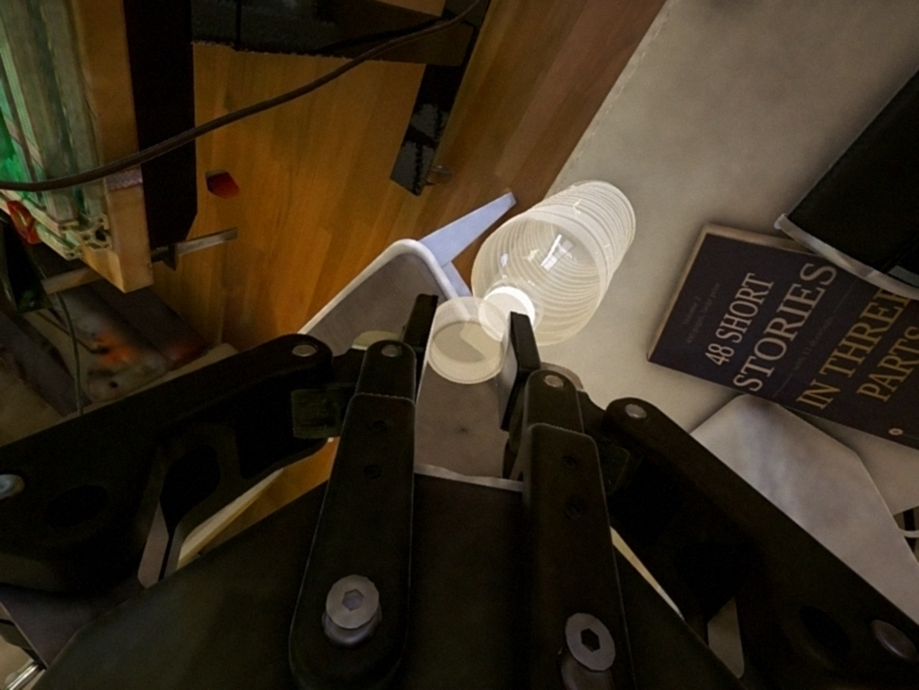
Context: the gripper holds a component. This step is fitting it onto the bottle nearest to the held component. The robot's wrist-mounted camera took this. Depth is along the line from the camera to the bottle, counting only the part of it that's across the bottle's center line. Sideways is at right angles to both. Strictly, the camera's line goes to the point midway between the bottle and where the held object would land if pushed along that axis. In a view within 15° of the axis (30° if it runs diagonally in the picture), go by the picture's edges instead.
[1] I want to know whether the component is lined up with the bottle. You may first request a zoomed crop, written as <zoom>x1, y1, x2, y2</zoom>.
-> <zoom>390, 200, 570, 380</zoom>
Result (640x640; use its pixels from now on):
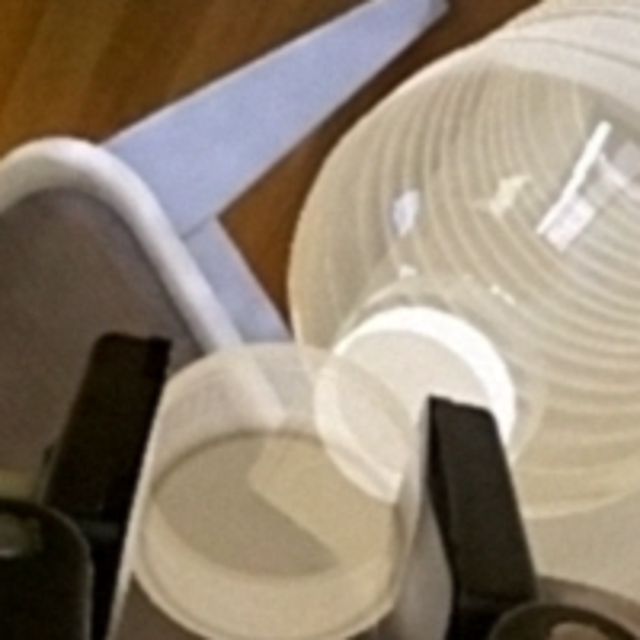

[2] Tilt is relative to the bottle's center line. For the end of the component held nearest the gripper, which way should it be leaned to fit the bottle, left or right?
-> left

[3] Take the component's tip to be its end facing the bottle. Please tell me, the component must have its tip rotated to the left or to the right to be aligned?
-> To the right.

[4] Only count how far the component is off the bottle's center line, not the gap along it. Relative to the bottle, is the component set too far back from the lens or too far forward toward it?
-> Too far forward toward the lens, 3.8 mm.

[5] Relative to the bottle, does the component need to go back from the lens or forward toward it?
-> Back from the lens, 3.8 mm.

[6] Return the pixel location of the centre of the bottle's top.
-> (402, 420)

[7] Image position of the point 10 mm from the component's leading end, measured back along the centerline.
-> (271, 534)

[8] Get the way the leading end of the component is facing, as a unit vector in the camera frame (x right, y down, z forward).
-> [0.07, -0.58, 0.81]

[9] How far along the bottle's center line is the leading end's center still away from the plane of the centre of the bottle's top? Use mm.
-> 28.2 mm

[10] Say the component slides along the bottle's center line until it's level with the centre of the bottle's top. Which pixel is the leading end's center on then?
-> (386, 364)

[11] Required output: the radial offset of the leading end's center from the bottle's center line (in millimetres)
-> 6.7 mm
